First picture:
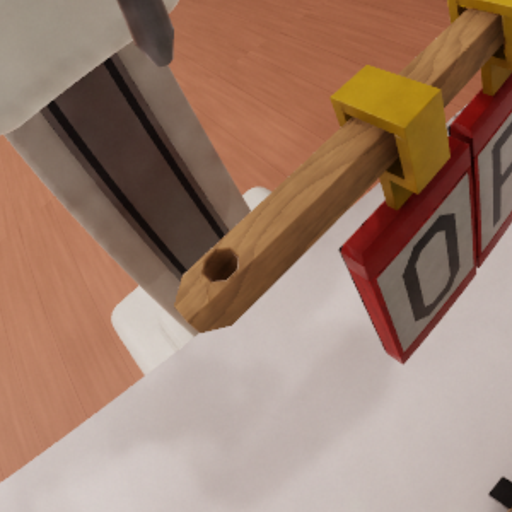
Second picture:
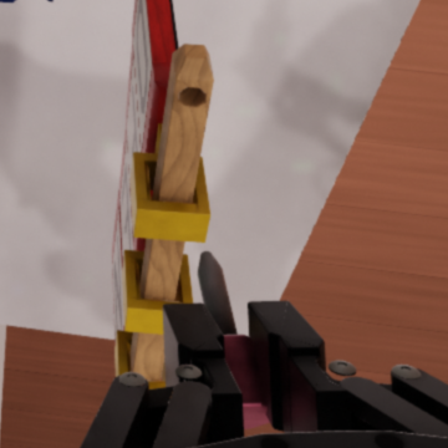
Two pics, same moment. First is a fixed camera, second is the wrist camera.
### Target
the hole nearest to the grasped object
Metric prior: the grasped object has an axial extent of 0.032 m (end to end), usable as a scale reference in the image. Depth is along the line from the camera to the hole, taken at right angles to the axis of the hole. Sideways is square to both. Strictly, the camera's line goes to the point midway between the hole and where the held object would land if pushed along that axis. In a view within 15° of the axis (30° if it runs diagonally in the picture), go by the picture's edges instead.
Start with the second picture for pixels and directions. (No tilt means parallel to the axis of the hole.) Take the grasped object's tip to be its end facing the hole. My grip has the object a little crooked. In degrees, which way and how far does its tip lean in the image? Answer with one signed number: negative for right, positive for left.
5°
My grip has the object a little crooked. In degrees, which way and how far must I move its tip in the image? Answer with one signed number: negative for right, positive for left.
-5°
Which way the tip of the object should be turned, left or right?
It should be turned to the right.
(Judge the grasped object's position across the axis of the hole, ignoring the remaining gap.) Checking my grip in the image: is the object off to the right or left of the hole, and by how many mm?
Left, 1.8 mm
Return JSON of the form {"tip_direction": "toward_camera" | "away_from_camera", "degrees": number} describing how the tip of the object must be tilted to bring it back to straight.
{"tip_direction": "away_from_camera", "degrees": 9}
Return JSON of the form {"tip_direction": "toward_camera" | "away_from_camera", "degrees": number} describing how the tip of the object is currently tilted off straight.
{"tip_direction": "toward_camera", "degrees": 9}
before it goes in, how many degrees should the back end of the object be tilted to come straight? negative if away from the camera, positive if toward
+9°
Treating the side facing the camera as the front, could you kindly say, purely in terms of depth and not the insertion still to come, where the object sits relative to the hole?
Behind it
